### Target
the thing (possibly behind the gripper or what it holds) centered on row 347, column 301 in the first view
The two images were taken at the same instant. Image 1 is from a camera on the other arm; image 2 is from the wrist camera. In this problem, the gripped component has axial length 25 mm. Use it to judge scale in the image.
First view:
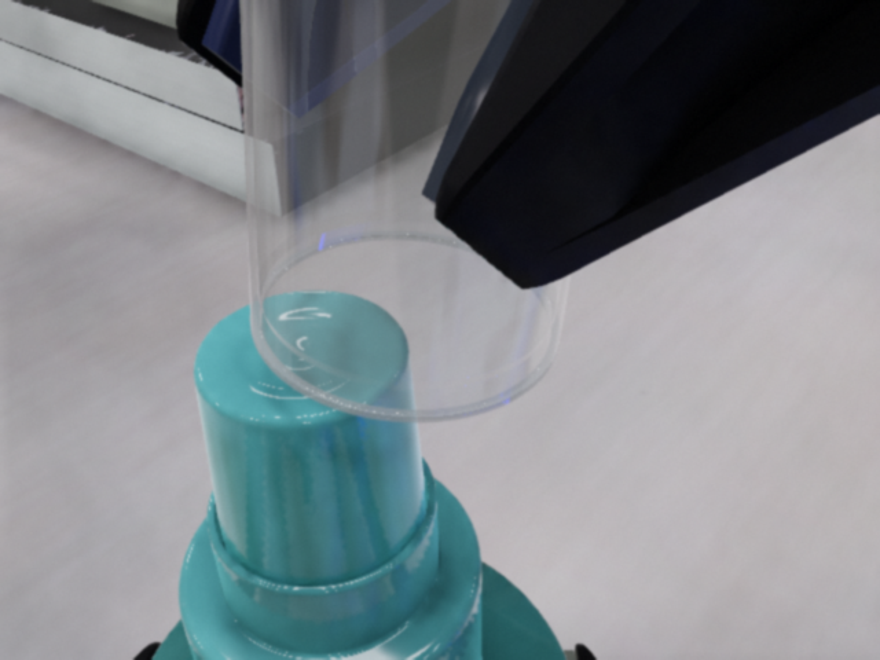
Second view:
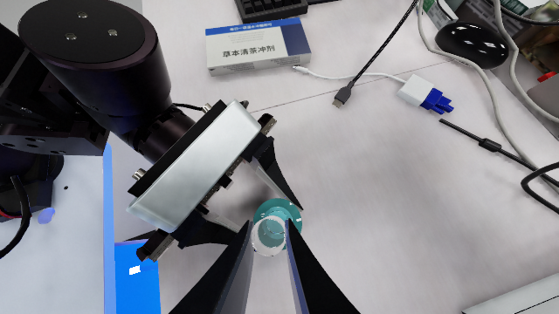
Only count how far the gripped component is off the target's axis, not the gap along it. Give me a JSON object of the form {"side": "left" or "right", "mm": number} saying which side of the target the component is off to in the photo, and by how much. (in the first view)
{"side": "right", "mm": 7.2}
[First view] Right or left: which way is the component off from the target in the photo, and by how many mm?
Right, 7.2 mm
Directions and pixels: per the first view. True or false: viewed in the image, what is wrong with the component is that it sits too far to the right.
True
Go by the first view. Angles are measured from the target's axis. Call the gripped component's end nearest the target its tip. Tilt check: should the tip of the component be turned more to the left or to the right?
right
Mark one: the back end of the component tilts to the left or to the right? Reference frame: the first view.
right
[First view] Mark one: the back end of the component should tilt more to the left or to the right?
left
